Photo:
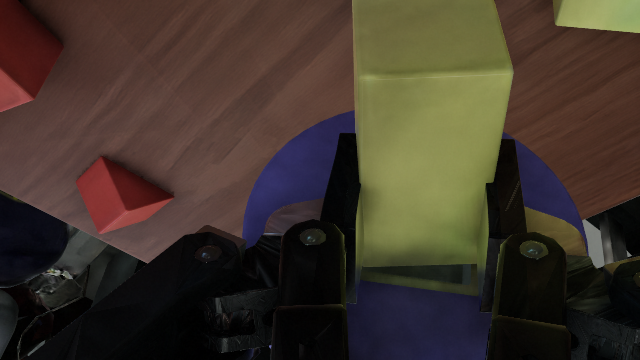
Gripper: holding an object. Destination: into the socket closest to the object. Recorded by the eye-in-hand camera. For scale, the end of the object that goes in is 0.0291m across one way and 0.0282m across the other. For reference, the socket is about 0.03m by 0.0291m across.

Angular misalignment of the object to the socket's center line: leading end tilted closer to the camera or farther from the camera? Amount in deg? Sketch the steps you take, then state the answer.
Leading end at (414, 219)
50 mm back along its center line: (425, 65)
If it were straight, that would be at (443, 75)
The difference has a component of 7.0 px farther from the camera
At about 3.44 px/mm, that's 7.0 / 3.44 = 2.0 mm
Its rear end leans asin(2.0 / 50) = 2° that way, so its leading end points closer to the camera
So: Closer, 2 degrees

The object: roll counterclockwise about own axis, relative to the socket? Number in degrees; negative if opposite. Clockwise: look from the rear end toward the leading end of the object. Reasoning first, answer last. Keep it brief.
Across its leading end, its midline runs from (358, 221) to (470, 217)
Matched to the socket, that would run from (358, 215) to (471, 224)
So it's rolled about 9° counterclockwise
So: 9

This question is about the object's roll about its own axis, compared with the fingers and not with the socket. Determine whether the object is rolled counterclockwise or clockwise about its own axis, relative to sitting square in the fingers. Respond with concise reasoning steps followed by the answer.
Across its leading end, its midline runs from (358, 221) to (470, 217)
Square in the fingers, that would run from (358, 216) to (471, 223)
So it's rolled about 8° counterclockwise
So: Counterclockwise

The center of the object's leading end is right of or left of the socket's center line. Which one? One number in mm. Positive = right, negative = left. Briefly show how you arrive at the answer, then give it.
Leading end at (414, 219), socket at (414, 227)
Gap along the axis ≈ 3.4 mm
Pushed straight in, it lands at (412, 227)
Its miss has a component of 1.6 px left
Scale that way ≈ 3.95 px/mm
Offset = 1.6 / 3.95 = 0.4 mm
So: -0.4

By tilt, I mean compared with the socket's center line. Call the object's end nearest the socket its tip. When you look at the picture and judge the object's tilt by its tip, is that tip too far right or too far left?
The tip is too far right.

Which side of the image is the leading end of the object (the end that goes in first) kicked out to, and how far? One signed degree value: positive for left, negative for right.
-5°

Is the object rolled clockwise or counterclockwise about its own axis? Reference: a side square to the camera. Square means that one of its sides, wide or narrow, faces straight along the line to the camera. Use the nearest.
Counterclockwise

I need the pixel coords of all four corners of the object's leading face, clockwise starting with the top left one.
(356, 178), (462, 174), (479, 265), (361, 269)

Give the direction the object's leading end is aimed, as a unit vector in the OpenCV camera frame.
[0.05, 0.66, 0.75]

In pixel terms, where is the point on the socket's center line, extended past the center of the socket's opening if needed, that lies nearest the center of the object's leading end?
(416, 219)
